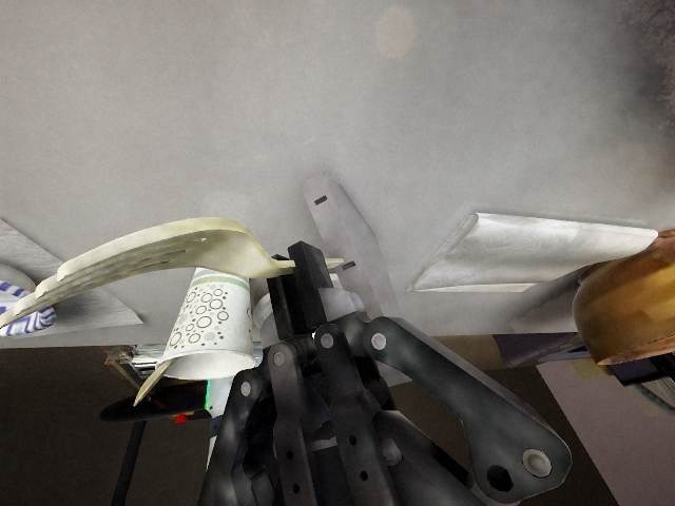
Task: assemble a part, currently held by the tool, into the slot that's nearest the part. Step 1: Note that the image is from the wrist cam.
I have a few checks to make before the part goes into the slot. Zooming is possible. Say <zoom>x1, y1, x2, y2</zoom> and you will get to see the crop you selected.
<zoom>280, 200, 390, 310</zoom>
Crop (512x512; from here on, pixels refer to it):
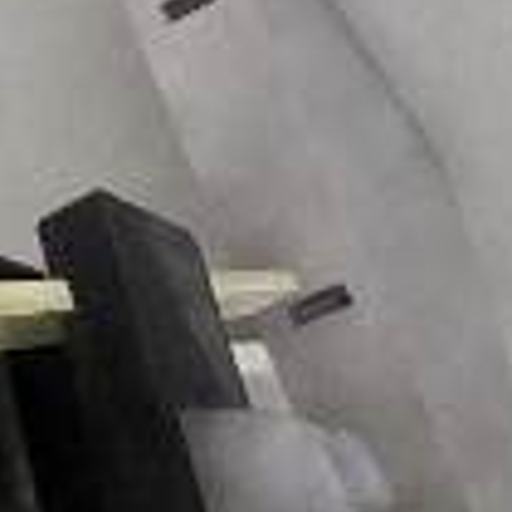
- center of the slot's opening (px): [318, 304]
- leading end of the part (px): [269, 293]
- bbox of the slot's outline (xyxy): [285, 280, 352, 329]
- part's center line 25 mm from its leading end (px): [211, 298]
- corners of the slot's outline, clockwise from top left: [285, 306], [342, 280], [352, 303], [294, 329]
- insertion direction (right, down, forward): [0.33, 0.00, 0.94]
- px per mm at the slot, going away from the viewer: 5.9
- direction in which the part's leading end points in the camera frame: [0.31, 0.01, 0.95]
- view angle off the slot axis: 17°

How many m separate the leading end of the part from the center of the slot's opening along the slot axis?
Can't tell exactly at this size: about 0.001 to 0.021 m. A closer look would settle it.
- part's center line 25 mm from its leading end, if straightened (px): [208, 300]
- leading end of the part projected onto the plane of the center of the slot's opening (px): [293, 289]
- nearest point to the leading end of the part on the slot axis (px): [295, 308]

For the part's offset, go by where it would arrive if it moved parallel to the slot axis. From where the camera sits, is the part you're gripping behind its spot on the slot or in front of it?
Behind

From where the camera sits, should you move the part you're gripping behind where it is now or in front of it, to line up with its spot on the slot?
In front

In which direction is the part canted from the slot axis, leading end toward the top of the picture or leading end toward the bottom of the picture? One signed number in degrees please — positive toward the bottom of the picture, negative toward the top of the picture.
1

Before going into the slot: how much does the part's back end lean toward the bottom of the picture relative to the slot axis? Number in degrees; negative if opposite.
-1

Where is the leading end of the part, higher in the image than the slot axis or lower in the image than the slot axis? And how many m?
0.003 m higher

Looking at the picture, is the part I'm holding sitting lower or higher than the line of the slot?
higher

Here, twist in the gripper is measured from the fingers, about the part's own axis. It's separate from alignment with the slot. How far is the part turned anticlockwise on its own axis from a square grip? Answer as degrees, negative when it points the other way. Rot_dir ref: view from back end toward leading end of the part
2
